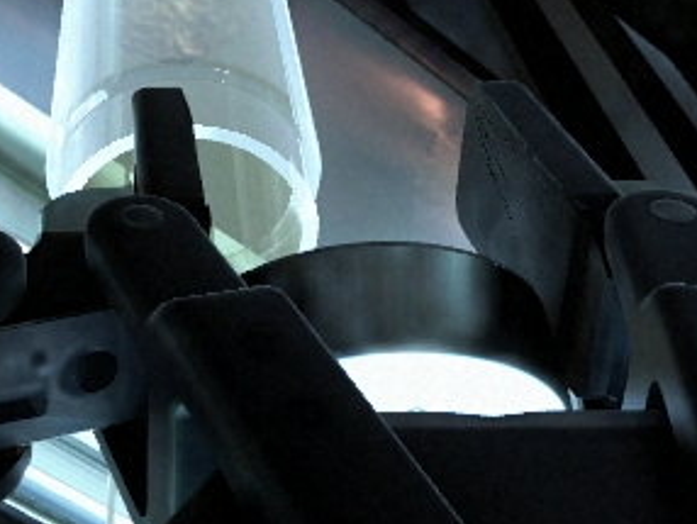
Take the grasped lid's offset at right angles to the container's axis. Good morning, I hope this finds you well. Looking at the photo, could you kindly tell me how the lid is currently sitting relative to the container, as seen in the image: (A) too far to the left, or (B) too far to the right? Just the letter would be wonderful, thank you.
B
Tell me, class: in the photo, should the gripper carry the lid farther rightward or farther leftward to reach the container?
It should carry it farther leftward.
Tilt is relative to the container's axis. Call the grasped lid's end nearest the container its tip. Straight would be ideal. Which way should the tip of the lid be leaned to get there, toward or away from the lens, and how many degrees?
Away from the lens, 17°
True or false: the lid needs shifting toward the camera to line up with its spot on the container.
False
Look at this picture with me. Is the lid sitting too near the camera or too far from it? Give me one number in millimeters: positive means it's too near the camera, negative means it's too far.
+2.0 mm
